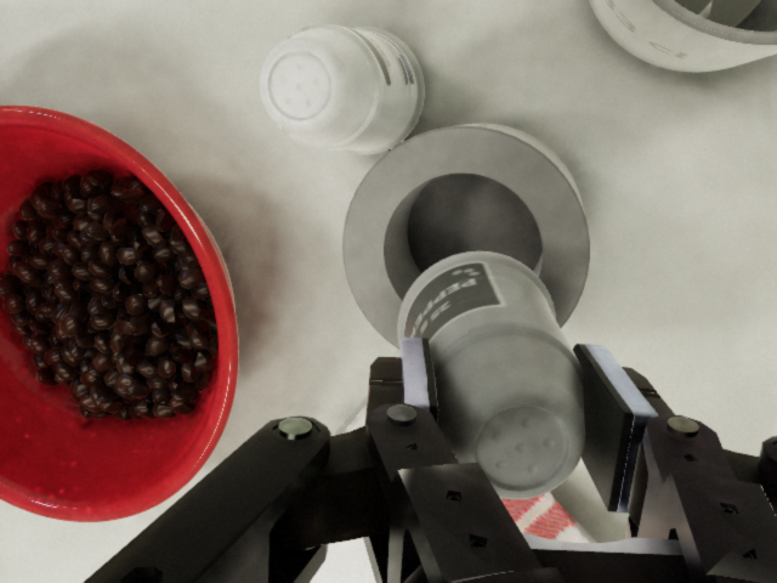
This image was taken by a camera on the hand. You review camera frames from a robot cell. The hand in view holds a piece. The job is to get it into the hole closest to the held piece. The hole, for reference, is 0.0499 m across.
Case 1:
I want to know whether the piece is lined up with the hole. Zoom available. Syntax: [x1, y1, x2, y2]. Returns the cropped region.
[290, 120, 740, 570]
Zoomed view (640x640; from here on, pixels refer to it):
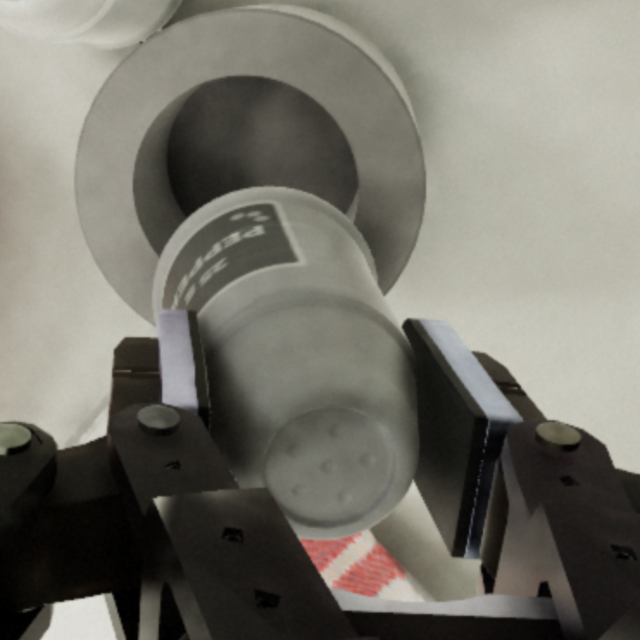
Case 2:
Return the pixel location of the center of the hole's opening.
[242, 189]
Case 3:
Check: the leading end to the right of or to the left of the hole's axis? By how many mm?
right, 6.8 mm
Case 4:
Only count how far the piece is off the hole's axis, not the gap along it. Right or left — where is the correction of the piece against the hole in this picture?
Left
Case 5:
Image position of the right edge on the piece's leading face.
[375, 292]
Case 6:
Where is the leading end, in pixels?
[263, 294]
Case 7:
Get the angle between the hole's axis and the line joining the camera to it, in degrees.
13°
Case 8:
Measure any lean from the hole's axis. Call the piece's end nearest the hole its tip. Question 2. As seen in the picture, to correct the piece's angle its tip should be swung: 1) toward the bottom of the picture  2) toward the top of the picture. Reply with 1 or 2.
1
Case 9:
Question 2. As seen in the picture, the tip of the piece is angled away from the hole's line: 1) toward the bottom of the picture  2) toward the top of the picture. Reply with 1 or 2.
2
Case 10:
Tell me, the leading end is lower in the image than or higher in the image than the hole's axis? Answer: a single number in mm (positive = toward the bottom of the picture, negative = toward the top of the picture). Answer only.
19.0
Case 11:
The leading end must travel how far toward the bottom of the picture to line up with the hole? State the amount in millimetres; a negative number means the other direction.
-19.0
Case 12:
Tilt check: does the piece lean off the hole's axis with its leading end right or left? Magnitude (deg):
left, 14°
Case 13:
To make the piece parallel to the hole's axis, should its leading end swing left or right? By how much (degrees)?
right, 14°
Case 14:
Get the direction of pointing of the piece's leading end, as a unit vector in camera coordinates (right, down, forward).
[-0.01, -0.29, 0.96]
